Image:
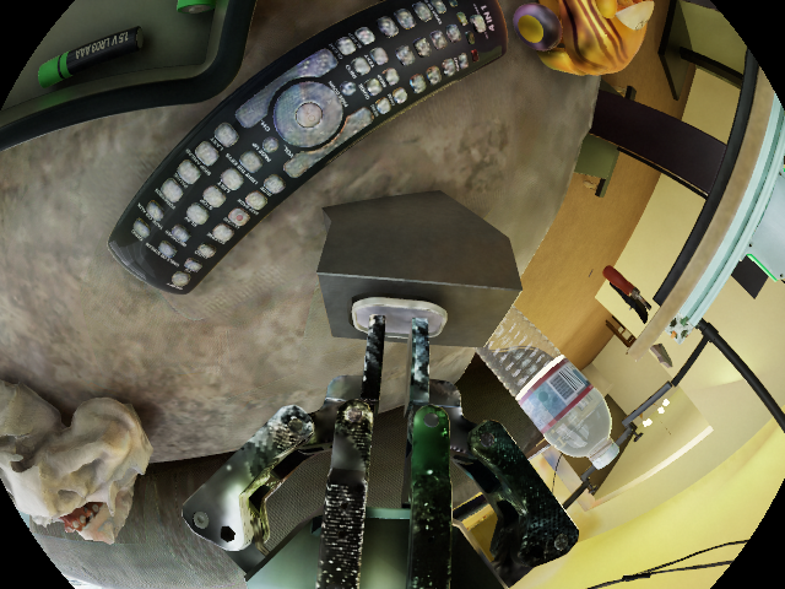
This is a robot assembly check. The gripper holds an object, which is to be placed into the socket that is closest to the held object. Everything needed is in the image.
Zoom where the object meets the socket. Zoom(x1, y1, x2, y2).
zoom(320, 210, 500, 390)
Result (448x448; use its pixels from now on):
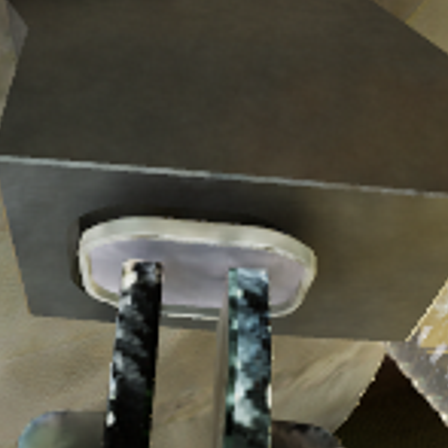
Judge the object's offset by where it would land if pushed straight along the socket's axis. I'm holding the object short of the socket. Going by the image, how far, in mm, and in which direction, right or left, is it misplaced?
2.9 mm, right
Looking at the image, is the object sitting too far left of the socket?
No
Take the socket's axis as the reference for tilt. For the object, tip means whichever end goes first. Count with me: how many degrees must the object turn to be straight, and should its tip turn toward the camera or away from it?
8 degrees, away from the camera.
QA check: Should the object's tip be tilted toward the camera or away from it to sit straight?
The tip should be tilted 8° away from the camera.
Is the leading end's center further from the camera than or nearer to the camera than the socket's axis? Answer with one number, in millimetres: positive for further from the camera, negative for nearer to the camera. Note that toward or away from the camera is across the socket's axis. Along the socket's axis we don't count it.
-5.9
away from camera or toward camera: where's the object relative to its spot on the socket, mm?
toward camera, 5.9 mm
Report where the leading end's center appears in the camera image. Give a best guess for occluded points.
(195, 265)
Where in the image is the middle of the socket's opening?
(179, 266)
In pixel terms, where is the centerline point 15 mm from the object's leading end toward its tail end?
(189, 346)
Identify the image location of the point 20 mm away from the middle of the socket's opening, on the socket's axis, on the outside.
(172, 364)
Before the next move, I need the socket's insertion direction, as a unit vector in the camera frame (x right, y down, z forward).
[0.06, -0.81, 0.59]
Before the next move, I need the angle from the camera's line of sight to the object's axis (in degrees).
66°
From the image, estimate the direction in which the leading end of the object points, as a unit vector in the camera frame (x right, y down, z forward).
[0.08, -0.88, 0.47]
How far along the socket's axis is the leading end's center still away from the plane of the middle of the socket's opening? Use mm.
3.2 mm
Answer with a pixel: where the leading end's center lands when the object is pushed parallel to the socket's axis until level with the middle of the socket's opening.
(196, 250)
